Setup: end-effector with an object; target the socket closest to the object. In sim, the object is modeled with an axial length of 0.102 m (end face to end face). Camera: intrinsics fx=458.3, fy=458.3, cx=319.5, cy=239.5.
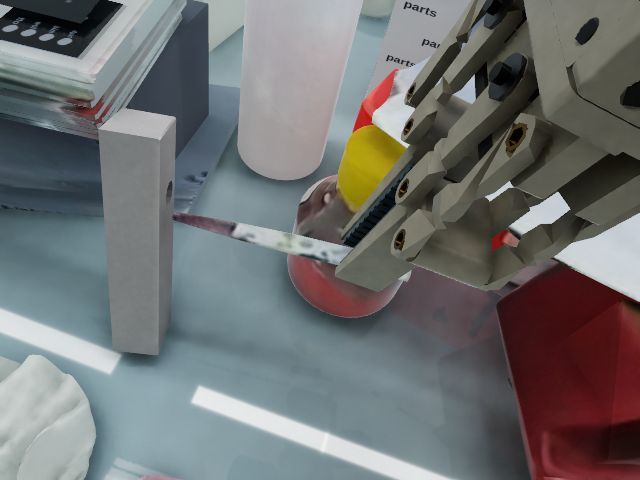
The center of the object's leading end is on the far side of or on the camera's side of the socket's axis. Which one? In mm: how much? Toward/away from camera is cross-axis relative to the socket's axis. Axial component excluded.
2.5 mm to the camera's side
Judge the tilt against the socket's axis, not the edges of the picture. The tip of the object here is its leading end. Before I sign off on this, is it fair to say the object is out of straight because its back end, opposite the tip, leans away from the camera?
No
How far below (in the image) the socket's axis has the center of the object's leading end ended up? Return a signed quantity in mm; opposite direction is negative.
8.9
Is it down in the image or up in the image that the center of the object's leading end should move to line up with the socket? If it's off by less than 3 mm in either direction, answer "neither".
Up
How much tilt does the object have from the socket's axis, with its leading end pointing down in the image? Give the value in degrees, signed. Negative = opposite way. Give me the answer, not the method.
-5
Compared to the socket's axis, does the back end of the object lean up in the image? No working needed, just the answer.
No
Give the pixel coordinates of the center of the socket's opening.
[169, 193]
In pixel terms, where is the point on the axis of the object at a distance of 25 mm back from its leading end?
[232, 229]
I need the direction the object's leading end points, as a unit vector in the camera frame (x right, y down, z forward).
[-0.97, -0.23, -0.05]
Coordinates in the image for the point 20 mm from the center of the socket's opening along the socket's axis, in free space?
[217, 200]
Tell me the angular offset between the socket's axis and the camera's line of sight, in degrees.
78
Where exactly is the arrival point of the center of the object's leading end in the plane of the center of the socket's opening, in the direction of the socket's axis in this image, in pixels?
[165, 214]
